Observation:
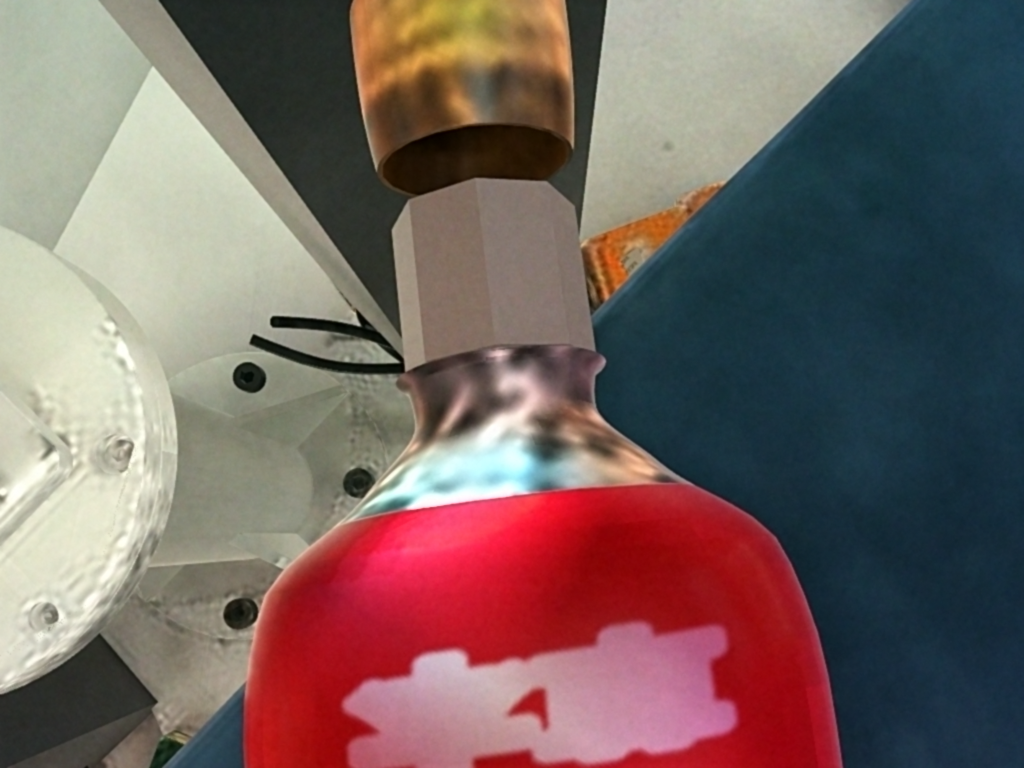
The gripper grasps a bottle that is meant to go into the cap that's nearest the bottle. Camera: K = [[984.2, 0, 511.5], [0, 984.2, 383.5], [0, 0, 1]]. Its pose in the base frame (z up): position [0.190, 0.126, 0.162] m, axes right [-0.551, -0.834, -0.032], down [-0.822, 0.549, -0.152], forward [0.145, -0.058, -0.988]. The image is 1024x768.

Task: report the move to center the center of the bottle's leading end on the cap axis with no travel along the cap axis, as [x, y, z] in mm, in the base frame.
[0.1, 0.2, -3.2]

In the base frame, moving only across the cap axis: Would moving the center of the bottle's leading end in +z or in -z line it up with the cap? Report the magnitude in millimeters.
-z, 3.2 mm

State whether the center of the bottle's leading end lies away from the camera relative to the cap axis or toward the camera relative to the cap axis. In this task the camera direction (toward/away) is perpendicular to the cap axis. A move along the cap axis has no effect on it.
toward

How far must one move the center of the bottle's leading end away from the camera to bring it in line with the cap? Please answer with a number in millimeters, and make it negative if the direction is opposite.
3.2

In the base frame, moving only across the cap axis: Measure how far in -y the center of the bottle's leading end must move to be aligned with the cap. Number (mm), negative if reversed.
-0.2

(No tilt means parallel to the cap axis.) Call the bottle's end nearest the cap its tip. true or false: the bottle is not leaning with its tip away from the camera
false

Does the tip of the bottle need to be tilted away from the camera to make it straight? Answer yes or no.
no

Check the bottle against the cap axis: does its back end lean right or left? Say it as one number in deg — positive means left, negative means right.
0

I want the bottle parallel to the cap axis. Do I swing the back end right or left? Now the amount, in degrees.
0 deg

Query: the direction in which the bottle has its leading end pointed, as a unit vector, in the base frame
[0.89, -0.45, -0.08]

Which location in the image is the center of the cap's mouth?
[475, 164]

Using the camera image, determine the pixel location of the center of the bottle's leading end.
[483, 217]

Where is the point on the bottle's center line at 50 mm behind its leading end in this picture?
[525, 591]

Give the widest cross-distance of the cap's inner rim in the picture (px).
186 px

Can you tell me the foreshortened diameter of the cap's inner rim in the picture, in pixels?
71 px

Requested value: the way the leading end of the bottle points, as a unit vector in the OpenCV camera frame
[-0.11, -0.97, 0.23]

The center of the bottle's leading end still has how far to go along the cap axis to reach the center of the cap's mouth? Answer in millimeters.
8.9 mm

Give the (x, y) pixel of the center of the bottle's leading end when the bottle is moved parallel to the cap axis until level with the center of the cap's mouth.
[475, 155]
